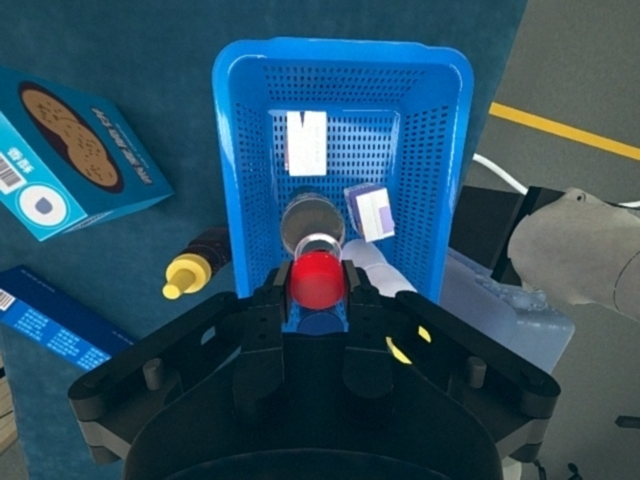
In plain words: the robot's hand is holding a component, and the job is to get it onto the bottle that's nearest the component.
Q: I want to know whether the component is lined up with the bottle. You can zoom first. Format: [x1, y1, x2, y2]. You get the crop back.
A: [260, 210, 360, 310]
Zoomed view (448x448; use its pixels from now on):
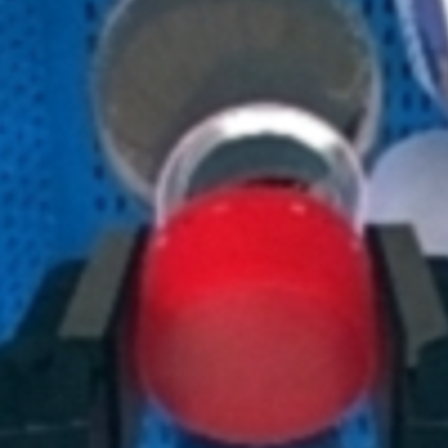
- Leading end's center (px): [256, 277]
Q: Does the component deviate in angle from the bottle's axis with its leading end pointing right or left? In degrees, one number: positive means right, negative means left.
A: 7
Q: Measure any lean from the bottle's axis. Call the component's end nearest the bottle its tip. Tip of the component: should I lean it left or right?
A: Left.
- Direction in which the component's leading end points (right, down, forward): [-0.01, -0.54, 0.84]
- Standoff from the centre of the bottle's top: 9.1 mm
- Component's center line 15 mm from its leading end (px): [257, 356]
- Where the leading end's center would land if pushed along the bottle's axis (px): [252, 250]
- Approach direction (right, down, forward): [-0.09, -0.30, 0.95]
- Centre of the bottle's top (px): [272, 248]
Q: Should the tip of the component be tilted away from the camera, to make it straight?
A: Yes
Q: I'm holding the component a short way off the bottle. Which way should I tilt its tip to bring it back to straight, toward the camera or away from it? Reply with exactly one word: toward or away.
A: away
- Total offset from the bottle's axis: 2.9 mm
